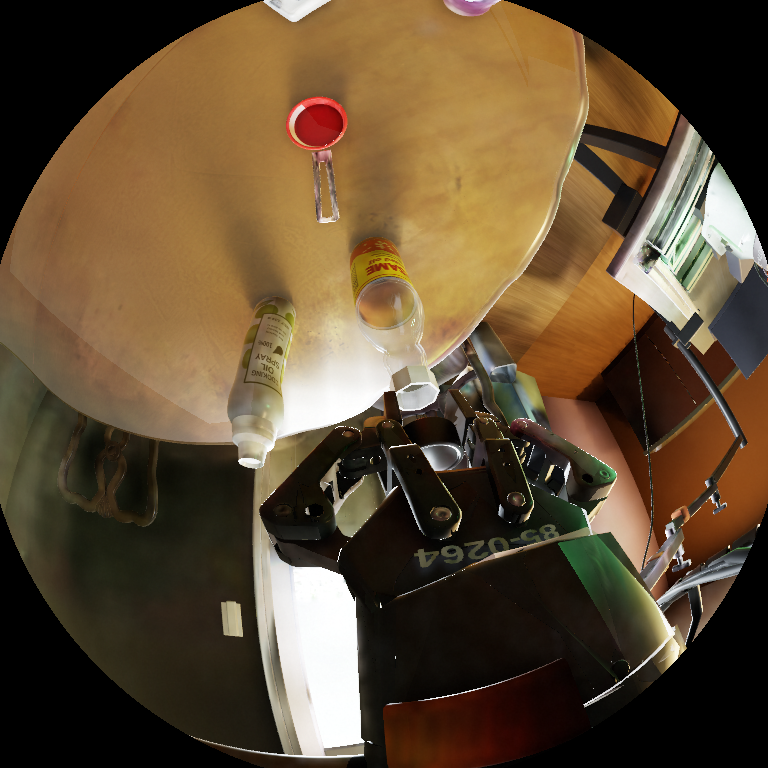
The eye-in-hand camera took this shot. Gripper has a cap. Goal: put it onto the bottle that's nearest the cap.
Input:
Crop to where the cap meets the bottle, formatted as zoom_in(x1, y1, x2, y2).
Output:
zoom_in(340, 350, 480, 490)
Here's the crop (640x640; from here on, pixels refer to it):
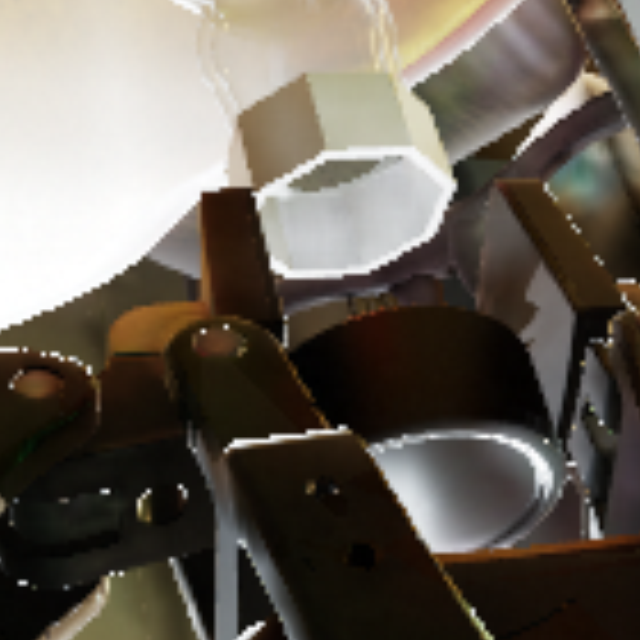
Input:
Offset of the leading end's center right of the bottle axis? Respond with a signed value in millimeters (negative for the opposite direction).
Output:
-0.4
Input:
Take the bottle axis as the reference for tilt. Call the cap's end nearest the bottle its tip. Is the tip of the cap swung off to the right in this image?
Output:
Yes.
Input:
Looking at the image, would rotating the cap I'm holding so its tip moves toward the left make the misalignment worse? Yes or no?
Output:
No
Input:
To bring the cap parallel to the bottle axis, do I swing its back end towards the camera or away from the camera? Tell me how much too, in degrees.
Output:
away, 8.9°
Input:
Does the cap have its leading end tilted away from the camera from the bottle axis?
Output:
yes
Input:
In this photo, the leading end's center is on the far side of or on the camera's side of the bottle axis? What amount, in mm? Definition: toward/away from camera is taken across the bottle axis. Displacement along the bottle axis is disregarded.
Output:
camera's side, 0.8 mm
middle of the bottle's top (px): (348, 216)
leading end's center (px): (393, 394)
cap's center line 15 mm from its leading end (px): (415, 497)
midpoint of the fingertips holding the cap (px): (364, 254)
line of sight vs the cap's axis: 54.8°
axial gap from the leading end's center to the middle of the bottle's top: 28.2 mm
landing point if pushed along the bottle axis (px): (344, 213)
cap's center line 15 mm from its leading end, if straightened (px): (422, 504)
